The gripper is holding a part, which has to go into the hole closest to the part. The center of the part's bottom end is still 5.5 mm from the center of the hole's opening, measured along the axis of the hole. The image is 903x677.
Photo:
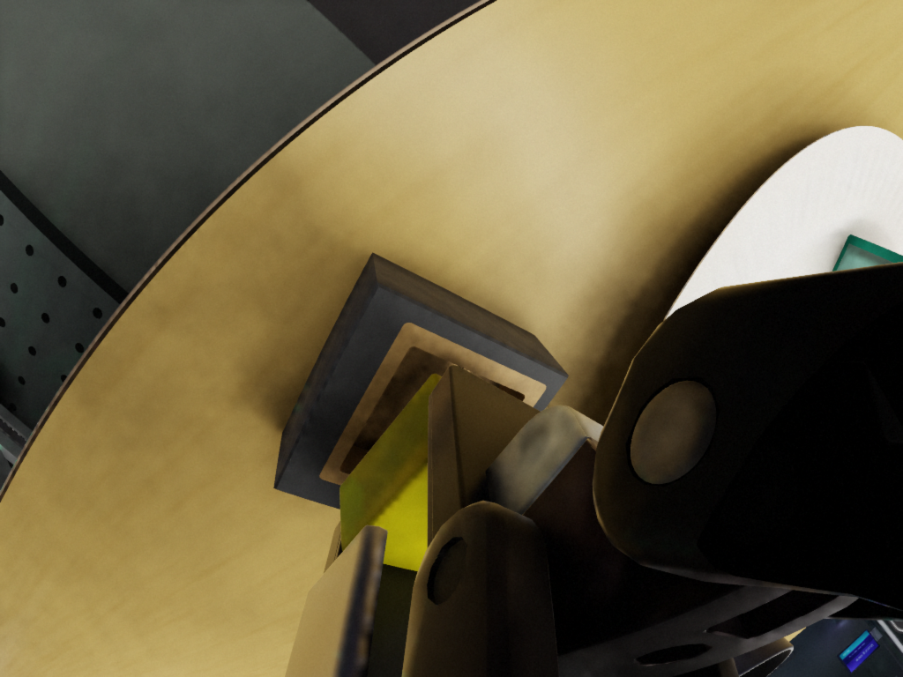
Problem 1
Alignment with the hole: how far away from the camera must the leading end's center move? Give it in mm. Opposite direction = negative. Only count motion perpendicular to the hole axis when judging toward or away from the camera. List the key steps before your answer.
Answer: Leading end at (437, 459), hole at (431, 435)
Gap along the axis ≈ 5.5 mm
Pushed straight in, it lands at (432, 442)
Its miss has a component of 7.5 px further from the camera
Scale that way ≈ 3.77 px/mm
Offset = 7.5 / 3.77 = 2.0 mm
Answer: -2.0
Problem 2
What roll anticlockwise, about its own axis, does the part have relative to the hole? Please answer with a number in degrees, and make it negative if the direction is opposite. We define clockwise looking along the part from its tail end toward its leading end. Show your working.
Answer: Across its leading end, its midline runs from (392, 508) to (488, 402)
Matched to the hole, that would run from (400, 511) to (480, 398)
So it's rolled about 7° clockwise
Answer: -7
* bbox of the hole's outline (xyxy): [338, 344, 526, 502]
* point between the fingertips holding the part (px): (436, 477)
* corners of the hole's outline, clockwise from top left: (411, 344), (526, 395), (446, 502), (338, 470)
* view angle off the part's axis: 42°
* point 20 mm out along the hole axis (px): (451, 506)
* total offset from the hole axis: 2.0 mm
